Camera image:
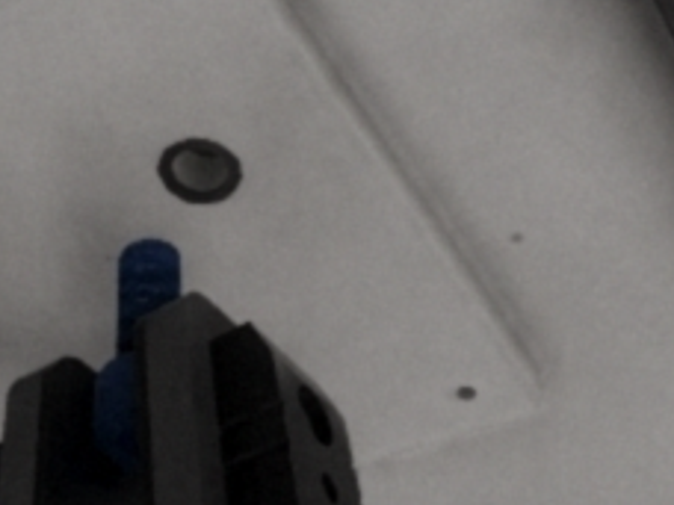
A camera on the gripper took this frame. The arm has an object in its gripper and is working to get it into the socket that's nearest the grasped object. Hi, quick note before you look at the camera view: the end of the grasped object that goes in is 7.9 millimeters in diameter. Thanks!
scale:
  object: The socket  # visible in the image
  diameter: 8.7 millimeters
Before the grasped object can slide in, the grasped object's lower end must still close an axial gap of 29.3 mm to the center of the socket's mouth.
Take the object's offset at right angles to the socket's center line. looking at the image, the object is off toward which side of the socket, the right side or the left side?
the left side
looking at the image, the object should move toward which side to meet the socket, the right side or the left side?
the right side
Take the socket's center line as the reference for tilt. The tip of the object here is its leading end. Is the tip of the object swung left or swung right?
It's swung left.
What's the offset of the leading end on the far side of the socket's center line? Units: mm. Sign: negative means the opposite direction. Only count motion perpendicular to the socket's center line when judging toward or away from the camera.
-7
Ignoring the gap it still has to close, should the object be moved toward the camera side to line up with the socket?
No
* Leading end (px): [149, 258]
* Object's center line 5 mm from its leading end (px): [149, 286]
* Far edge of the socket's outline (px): [193, 193]
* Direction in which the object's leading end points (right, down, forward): [-0.01, -0.64, 0.77]
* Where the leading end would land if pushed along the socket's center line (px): [184, 130]
